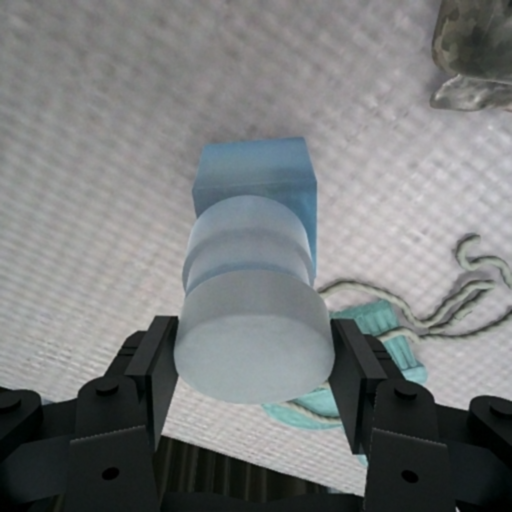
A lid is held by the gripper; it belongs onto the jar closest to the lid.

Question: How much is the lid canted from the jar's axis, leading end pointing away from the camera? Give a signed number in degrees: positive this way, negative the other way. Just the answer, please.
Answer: -7

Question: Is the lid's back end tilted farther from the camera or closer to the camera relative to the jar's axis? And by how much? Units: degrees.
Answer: 7 degrees farther

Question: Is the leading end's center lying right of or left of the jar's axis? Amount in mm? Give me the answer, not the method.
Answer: 2.1 mm right

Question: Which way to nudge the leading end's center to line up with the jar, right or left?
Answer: left

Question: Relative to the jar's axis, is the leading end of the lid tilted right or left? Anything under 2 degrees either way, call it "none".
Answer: none

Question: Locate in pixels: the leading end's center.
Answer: x=254, y=320

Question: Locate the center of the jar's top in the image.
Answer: x=248, y=311

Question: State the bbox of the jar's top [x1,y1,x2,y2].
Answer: [184, 260, 312, 354]

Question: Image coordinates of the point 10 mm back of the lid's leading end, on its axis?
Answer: x=254, y=344

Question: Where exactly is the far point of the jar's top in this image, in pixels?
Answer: x=248, y=355

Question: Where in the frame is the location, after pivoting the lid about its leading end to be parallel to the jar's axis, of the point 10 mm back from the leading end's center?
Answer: x=254, y=342
